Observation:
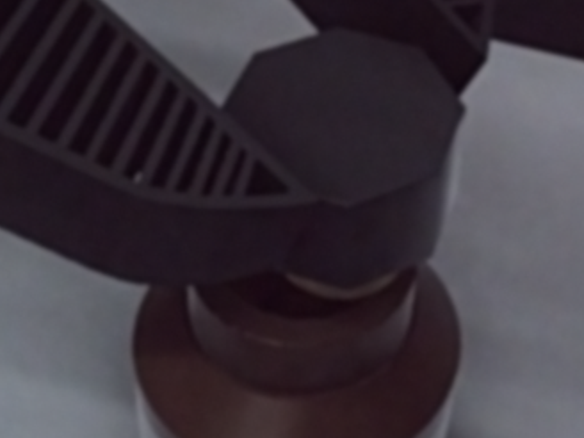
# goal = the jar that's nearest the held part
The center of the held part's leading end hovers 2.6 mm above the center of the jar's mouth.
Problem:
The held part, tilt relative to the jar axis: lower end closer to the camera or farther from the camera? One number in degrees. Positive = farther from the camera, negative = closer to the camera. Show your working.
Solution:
Lower end at (342, 246)
20 mm back along its center line: (342, 155)
If it were straight, that would be at (350, 150)
The difference has a component of 5.2 px closer to the camera
At about 5.25 px/mm, that's 5.2 / 5.25 = 1.0 mm
Its upper end leans asin(1.0 / 20) = 3° that way, so its lower end points farther from the camera
=> 3
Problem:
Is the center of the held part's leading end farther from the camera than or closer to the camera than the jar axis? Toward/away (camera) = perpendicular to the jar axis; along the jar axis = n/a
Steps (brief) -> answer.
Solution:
Lower end at (342, 246), jar at (303, 251)
Gap along the axis ≈ 2.6 mm
Pushed straight in, it lands at (341, 257)
Its miss has a component of 4.4 px closer to the camera
Scale that way ≈ 5.2 px/mm
Offset = 4.4 / 5.2 = 0.8 mm
=> closer
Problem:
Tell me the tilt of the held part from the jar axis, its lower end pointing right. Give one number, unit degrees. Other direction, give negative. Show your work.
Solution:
Lower end at (342, 246)
20 mm back along its center line: (342, 155)
If it were straight, that would be at (350, 150)
The difference has a component of 7.4 px left
At about 7.41 px/mm, that's 7.4 / 7.41 = 1.0 mm
Its upper end leans asin(1.0 / 20) = 3° that way, so its lower end points right
=> 3
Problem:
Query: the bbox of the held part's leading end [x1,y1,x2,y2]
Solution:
[273, 193, 410, 302]
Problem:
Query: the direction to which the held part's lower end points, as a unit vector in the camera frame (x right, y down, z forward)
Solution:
[-0.07, 0.69, 0.72]
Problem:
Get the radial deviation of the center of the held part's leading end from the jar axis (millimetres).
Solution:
5.7 mm
